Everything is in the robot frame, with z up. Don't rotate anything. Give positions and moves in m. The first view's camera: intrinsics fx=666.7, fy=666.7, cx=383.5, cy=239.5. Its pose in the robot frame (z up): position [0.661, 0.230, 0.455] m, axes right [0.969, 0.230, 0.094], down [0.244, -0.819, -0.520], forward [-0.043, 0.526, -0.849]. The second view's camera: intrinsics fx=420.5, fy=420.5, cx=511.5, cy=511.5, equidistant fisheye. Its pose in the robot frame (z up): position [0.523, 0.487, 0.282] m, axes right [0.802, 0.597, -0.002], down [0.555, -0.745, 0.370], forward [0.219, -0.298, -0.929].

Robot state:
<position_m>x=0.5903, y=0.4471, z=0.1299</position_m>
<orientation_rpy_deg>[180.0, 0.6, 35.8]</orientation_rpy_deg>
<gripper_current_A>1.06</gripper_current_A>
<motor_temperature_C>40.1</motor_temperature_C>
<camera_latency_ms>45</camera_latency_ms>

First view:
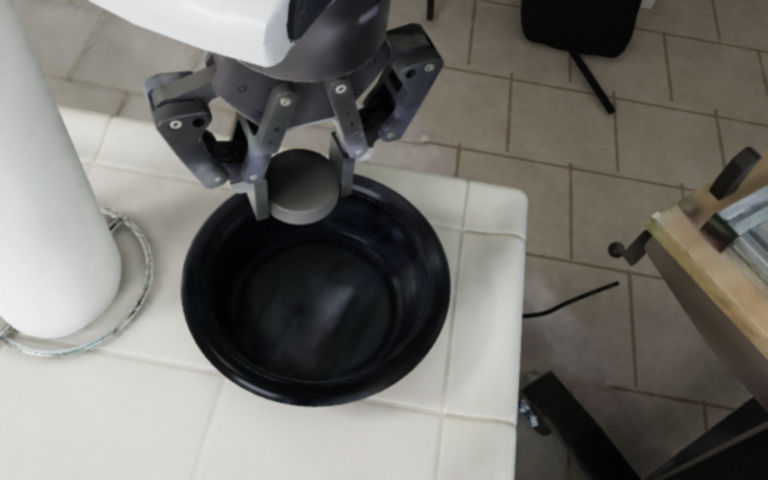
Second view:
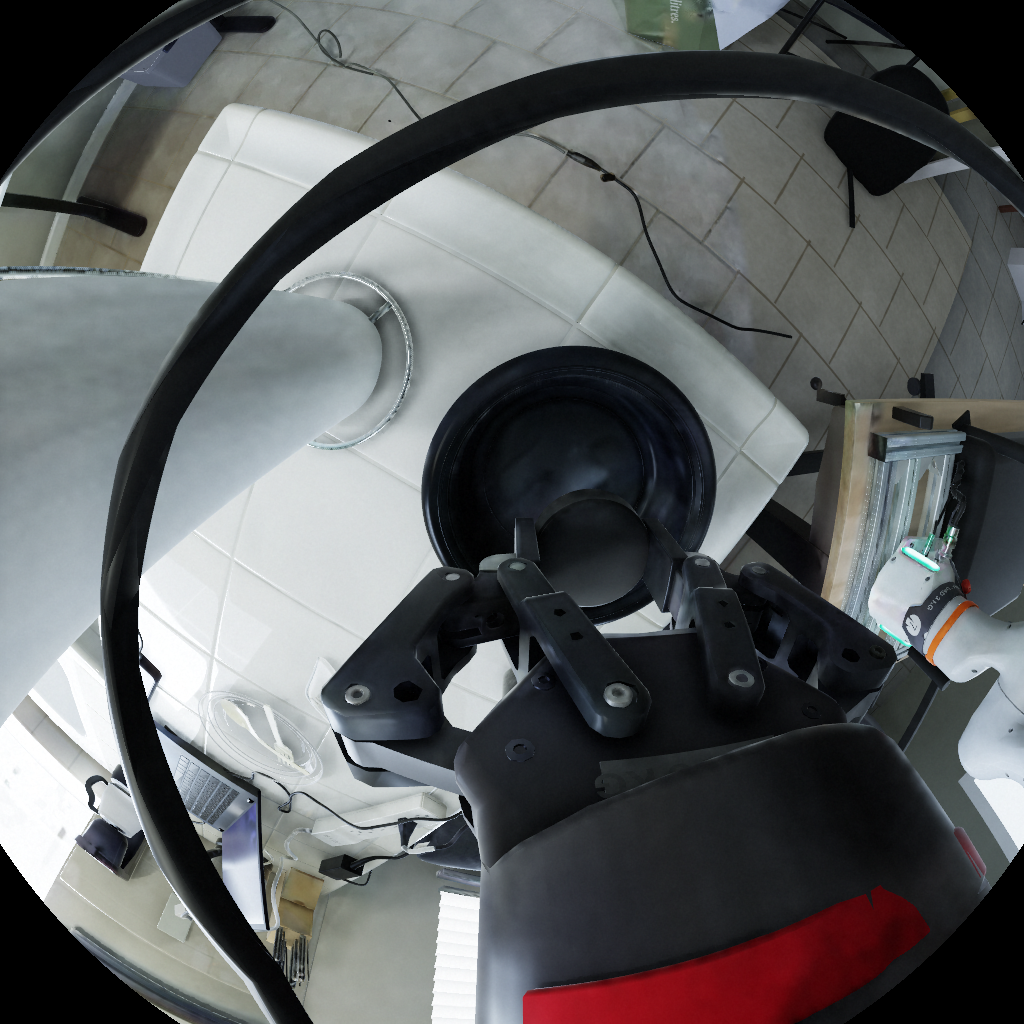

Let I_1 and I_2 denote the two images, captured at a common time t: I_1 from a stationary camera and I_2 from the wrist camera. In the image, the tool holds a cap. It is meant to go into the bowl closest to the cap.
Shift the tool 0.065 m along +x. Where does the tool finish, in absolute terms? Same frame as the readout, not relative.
x=0.6553, y=0.4471, z=0.1299
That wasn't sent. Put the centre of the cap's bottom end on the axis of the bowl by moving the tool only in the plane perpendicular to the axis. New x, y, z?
x=0.6040, y=0.4402, z=0.1299
